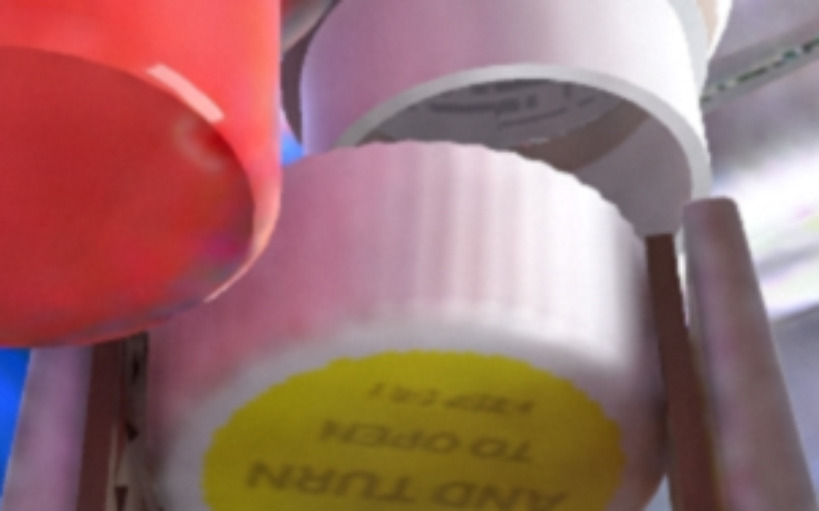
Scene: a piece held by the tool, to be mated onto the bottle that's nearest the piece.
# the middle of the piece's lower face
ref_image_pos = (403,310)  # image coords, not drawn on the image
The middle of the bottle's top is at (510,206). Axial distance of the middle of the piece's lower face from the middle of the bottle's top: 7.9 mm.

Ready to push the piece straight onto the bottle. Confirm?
No. Move the piece 8.8 mm right and 1.4 mm towards the camera. Then guide it straight on.
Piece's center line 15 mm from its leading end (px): (413,477)
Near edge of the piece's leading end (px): (381,141)
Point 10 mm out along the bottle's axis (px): (522,309)
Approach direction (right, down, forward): [-0.08, -0.79, 0.61]
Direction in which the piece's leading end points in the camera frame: [-0.07, -0.79, 0.62]
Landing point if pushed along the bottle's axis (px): (397,229)
